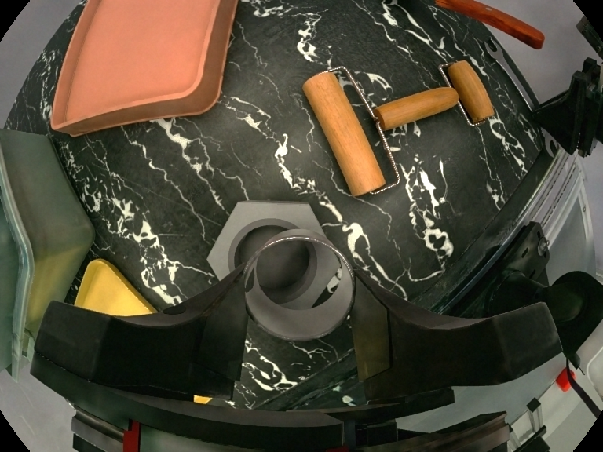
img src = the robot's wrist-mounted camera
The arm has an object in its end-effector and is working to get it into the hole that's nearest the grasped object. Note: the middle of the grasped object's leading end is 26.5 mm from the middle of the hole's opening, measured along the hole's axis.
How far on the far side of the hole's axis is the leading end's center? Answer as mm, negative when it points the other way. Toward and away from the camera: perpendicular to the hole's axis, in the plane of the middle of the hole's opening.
-7.1

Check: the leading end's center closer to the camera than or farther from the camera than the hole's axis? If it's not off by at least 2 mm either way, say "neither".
Closer

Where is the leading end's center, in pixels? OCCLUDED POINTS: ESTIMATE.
(298, 272)

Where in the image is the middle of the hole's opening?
(271, 263)

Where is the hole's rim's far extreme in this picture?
(264, 297)

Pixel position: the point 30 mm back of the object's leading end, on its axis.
(298, 290)

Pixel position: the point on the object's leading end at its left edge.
(256, 262)

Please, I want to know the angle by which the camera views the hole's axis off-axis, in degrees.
18.5°

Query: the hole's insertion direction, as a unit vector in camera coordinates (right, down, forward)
[0.00, -0.14, 0.99]

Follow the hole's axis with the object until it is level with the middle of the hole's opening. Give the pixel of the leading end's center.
(299, 260)
